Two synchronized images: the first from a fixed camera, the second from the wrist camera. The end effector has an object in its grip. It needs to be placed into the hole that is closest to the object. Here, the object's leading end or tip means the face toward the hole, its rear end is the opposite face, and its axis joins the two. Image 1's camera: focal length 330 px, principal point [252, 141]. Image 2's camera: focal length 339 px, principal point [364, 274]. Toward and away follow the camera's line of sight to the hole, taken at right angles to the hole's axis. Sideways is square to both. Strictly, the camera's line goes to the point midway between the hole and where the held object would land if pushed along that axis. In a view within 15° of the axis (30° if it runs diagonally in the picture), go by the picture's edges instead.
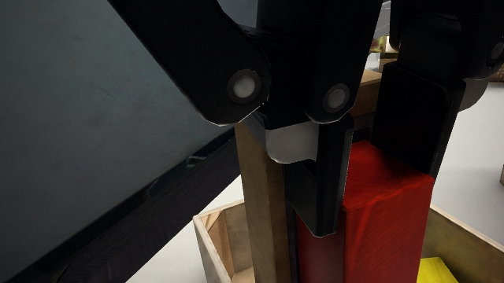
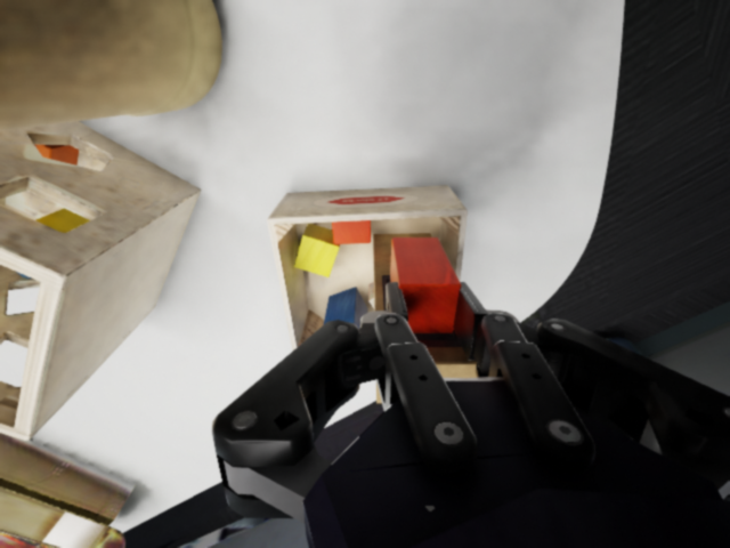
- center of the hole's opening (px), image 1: [331, 211]
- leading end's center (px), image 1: [329, 216]
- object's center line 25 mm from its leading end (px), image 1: [376, 264]
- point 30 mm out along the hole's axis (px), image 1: [392, 267]
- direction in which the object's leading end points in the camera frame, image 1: [-0.36, -0.38, 0.85]
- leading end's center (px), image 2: [417, 302]
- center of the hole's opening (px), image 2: [416, 305]
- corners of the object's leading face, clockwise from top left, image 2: [390, 278], [434, 278], [454, 334], [396, 333]
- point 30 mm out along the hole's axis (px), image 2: [419, 258]
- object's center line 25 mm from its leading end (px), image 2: [421, 263]
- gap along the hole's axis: 0.7 mm
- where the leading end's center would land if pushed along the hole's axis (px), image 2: [417, 303]
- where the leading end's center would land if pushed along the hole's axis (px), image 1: [328, 215]
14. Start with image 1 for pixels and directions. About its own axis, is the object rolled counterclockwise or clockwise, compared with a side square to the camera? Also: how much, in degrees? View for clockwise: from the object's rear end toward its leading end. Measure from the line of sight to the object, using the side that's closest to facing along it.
clockwise, 34°
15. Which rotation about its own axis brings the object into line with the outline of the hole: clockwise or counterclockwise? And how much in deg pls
0°
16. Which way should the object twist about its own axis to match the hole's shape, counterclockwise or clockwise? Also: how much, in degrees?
0°
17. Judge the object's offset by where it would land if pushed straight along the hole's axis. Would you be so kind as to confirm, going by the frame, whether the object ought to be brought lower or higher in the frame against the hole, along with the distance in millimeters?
Higher, 1.9 mm
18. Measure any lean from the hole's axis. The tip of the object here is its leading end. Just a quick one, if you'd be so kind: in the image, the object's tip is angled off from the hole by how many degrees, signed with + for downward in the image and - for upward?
-2°
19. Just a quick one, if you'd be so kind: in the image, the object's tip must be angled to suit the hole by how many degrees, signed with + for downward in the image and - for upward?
+2°
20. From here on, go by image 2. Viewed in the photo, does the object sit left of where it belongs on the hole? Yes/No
No
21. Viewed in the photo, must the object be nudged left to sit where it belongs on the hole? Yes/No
Yes
